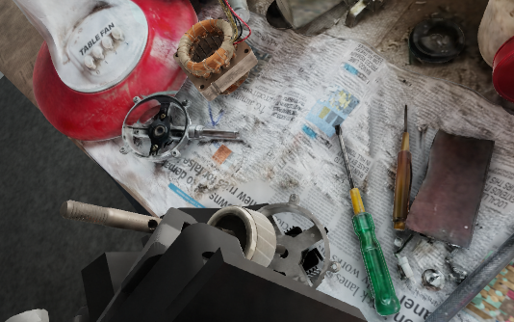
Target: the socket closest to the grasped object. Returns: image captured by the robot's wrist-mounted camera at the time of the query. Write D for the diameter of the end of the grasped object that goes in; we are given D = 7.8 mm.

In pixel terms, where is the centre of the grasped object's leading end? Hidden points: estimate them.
[281, 249]

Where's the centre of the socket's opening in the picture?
[283, 253]

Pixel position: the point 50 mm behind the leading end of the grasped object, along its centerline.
[242, 242]

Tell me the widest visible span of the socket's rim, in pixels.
10 px

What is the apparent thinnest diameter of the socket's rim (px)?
10 px

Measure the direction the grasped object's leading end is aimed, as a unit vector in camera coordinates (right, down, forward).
[0.55, 0.28, 0.79]

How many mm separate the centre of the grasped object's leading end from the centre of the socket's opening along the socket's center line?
Can't tell exactly from this far: about 0 to 27 mm. A closer look would settle it.

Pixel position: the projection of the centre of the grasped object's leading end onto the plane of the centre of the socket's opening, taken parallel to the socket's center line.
[283, 250]

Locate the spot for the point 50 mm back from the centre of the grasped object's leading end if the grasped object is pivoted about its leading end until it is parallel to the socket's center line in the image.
[261, 240]

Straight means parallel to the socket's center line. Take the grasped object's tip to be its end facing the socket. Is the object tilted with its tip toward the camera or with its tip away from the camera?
It's tilted 14.9° with its tip toward the camera.

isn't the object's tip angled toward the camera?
yes

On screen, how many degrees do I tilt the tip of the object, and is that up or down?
7.1°, down

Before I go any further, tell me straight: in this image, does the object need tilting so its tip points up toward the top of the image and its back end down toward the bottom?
No

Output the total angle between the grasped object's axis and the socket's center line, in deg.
16.5°
